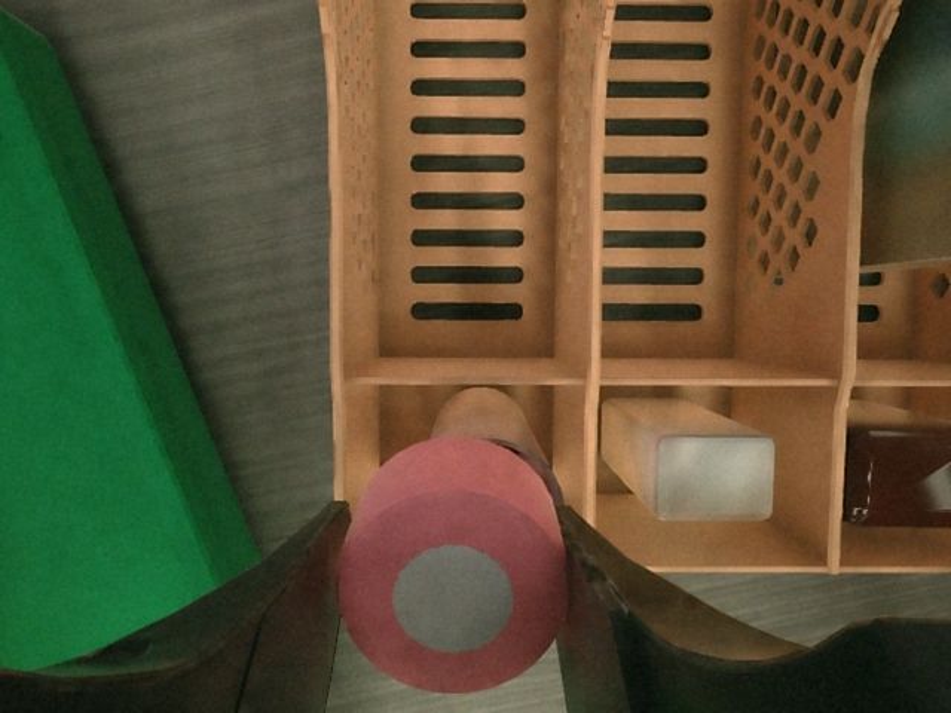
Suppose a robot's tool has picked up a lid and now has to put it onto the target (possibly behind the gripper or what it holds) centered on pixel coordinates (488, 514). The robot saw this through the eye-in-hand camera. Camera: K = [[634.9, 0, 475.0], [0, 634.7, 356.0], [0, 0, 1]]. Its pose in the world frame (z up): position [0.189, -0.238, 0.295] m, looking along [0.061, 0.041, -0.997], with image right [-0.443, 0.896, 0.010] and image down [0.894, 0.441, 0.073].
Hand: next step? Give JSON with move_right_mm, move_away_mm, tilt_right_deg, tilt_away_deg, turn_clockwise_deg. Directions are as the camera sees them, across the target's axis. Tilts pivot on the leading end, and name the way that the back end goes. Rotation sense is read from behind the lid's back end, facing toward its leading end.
{"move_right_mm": 7.8, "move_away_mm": 6.1, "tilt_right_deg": 0, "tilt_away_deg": -9, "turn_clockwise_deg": 0}
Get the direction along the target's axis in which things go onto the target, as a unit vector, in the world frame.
[0.00, 0.00, -1.00]
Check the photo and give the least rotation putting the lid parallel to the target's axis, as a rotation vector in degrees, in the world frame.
[4, -8, 0]
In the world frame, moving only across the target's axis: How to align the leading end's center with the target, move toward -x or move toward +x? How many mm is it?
+x, 1.8 mm
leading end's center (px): (456, 532)
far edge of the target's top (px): (489, 589)
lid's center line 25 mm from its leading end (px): (453, 599)
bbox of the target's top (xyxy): [411, 438, 565, 589]
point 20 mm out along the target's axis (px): (490, 541)
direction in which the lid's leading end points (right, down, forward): [-0.01, -0.22, 0.98]
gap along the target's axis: 30.3 mm
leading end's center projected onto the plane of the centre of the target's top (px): (458, 492)
